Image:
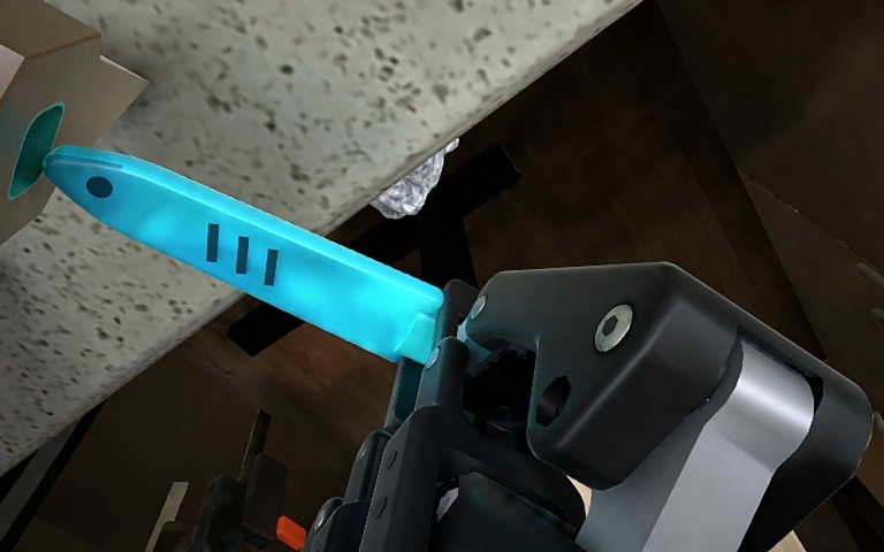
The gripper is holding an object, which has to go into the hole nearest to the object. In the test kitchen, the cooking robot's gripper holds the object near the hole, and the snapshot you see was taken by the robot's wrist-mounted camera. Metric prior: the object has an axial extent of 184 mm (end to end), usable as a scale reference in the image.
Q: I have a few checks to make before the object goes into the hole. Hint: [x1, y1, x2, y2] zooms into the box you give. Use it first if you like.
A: [0, 10, 320, 330]
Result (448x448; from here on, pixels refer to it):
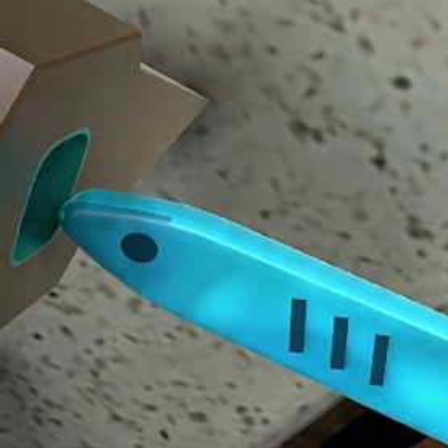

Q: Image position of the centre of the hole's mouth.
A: [50, 197]

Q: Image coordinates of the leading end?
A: [66, 205]

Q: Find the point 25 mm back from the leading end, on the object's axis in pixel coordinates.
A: [233, 283]

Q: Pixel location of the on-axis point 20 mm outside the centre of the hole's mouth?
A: [185, 262]

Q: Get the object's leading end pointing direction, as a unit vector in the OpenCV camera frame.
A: [-0.83, -0.43, -0.37]

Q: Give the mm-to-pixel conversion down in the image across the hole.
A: 6.7

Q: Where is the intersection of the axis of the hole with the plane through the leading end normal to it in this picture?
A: [70, 207]

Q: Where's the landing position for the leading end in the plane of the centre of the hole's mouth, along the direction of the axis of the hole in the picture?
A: [46, 195]

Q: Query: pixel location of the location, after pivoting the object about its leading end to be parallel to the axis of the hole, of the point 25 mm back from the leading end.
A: [232, 284]

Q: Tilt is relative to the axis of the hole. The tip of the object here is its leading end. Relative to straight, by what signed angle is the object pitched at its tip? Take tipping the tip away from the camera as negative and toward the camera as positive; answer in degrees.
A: +2.2°

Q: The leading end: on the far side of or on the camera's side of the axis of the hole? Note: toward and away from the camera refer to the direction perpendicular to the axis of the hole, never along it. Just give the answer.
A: camera's side

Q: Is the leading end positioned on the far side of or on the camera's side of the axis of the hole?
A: camera's side

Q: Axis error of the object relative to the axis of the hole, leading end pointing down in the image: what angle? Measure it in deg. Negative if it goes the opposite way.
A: 0.7
